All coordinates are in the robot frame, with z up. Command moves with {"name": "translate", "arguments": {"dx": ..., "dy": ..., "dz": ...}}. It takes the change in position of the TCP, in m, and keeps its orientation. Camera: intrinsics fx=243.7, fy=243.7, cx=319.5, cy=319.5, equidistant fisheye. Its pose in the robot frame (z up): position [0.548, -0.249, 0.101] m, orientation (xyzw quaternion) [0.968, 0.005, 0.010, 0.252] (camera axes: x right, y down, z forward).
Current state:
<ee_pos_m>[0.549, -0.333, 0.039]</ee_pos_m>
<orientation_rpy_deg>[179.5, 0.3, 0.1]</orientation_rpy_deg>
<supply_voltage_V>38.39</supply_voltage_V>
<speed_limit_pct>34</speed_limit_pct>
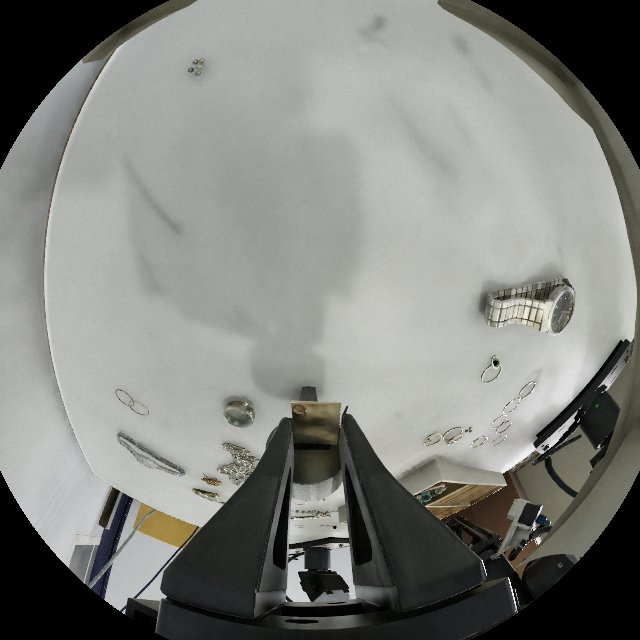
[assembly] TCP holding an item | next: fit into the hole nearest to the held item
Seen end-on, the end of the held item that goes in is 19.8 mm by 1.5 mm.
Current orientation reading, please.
[179.5, 0.3, 0.1]
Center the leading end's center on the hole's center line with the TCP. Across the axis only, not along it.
{"name": "translate", "arguments": {"dx": -0.004, "dy": 0.000, "dz": 0.001}}
